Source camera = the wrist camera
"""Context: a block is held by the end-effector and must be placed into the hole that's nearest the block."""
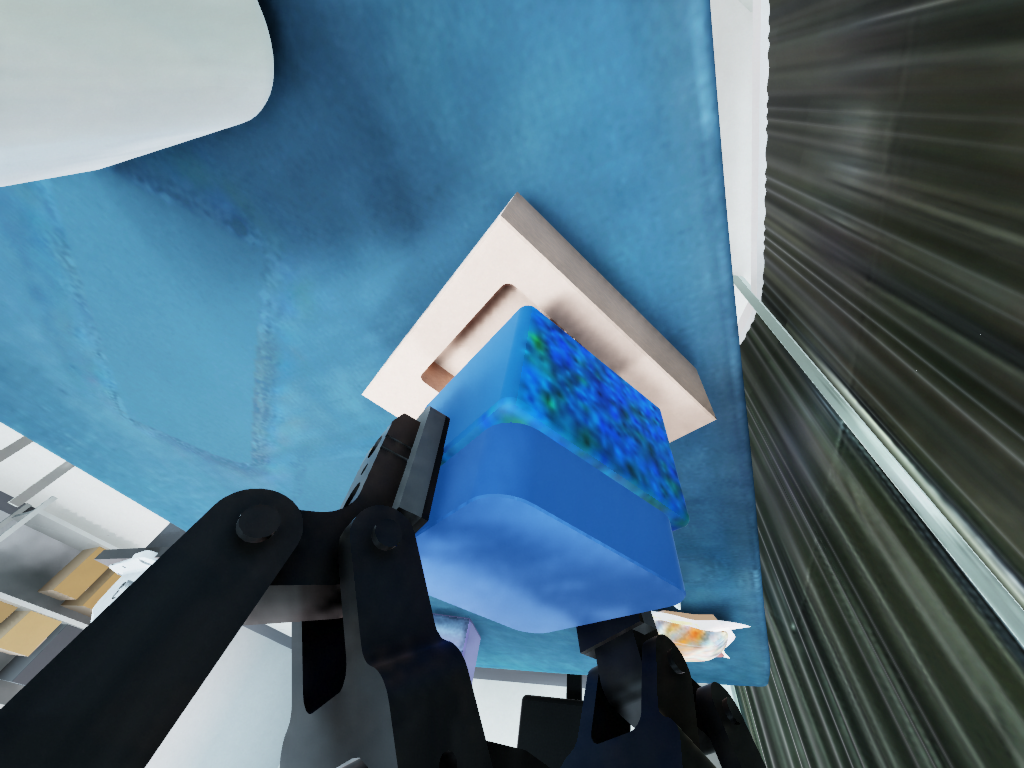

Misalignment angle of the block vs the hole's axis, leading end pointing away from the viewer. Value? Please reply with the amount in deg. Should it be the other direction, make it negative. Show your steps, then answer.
Leading end at [536, 410]
50 mm back along its center line: [523, 540]
If it were straight, that would be at [517, 537]
The difference has a component of 1.9 px away from the viewer
At about 1.84 px/mm, that's 1.9 / 1.84 = 1.0 mm
Its tail end leans asin(1.0 / 50) = 1° that way, so its leading end points toward the viewer
Final answer: -1

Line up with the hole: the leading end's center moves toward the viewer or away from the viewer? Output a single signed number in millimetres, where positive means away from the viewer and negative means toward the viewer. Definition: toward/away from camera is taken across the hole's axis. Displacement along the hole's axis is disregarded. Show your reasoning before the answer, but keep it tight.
Leading end at [536, 410], hole at [517, 381]
Gap along the axis ≈ 22.6 mm
Pushed straight in, it lands at [542, 374]
Its miss has a component of 11.3 px toward the viewer
Scale that way ≈ 1.81 px/mm
Offset = 11.3 / 1.81 = 6.2 mm
Final answer: 6.2

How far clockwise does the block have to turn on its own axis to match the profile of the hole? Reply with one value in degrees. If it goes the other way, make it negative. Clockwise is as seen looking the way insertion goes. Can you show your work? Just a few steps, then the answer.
Across its leading end, its midline runs from [466, 363] to [596, 451]
Matched to the hole, that would run from [467, 362] to [595, 452]
So it's rolled about 1° anticlockwise
Final answer: 1

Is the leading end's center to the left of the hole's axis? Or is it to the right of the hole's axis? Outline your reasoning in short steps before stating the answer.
Leading end at [536, 410], hole at [517, 381]
Gap along the axis ≈ 22.6 mm
Pushed straight in, it lands at [542, 374]
Its miss has a component of 23.4 px to the right
Scale that way ≈ 2.32 px/mm
Offset = 23.4 / 2.32 = 10.1 mm
Final answer: right

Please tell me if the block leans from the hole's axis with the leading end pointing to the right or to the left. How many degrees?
2° left

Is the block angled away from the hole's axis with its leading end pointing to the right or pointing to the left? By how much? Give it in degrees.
2° left
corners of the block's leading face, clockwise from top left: [526, 300], [664, 412], [543, 482], [422, 409]
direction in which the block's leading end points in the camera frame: [0.12, -0.65, 0.75]
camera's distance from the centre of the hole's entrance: 15.5 cm
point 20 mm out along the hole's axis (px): [509, 412]
